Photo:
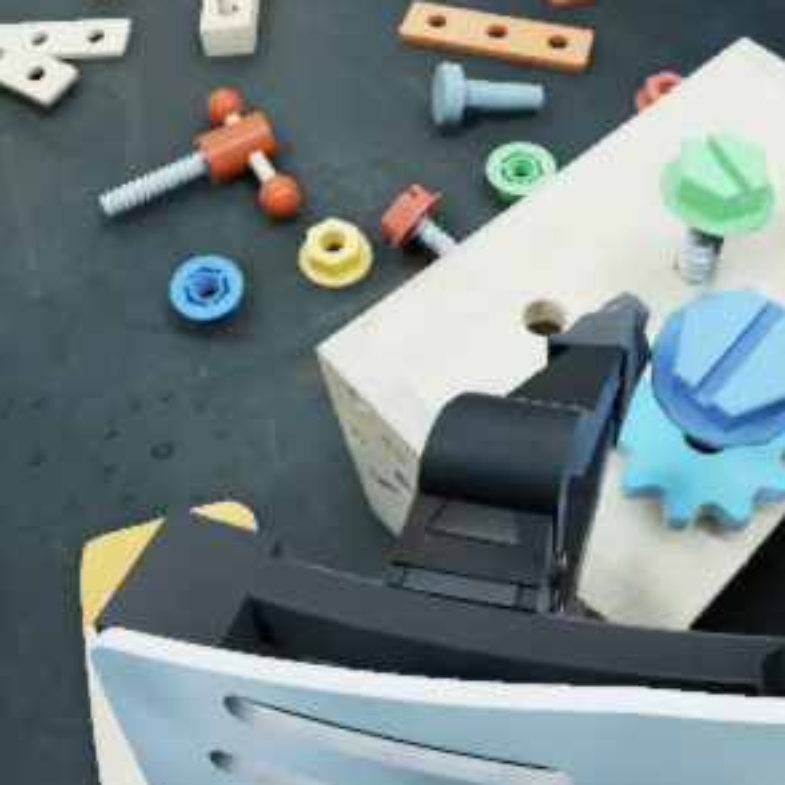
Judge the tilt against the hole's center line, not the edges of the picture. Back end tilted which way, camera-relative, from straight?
Toward the camera.
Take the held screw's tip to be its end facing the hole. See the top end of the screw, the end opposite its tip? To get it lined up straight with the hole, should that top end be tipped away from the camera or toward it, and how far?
Away from the camera, 13 degrees.
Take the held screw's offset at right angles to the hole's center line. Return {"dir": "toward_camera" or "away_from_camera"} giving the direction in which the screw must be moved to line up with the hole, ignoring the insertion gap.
{"dir": "away_from_camera"}
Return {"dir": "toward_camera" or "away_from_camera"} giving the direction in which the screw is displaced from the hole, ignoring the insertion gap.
{"dir": "toward_camera"}
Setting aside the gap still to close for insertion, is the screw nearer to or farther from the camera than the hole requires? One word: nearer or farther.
nearer
